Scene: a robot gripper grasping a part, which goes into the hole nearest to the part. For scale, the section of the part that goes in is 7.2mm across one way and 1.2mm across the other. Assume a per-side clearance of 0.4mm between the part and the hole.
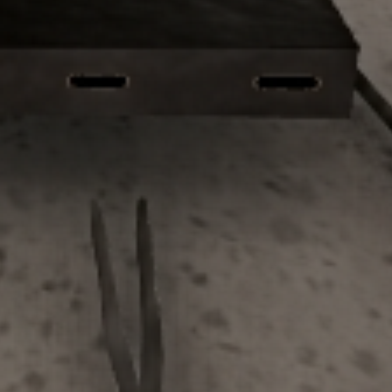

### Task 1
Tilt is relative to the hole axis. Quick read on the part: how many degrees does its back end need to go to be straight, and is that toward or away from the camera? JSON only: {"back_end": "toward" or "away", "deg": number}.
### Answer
{"back_end": "toward", "deg": 10}

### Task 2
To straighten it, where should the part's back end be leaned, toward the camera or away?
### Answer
It should be leaned toward the camera.

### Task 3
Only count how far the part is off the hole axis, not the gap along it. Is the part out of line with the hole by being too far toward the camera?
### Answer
No

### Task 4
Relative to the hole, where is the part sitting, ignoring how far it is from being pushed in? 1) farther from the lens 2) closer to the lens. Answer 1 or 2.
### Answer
1

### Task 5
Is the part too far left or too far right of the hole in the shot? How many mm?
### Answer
Right, 1 mm

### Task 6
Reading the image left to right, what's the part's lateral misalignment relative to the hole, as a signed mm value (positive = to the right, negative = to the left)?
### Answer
+1 mm
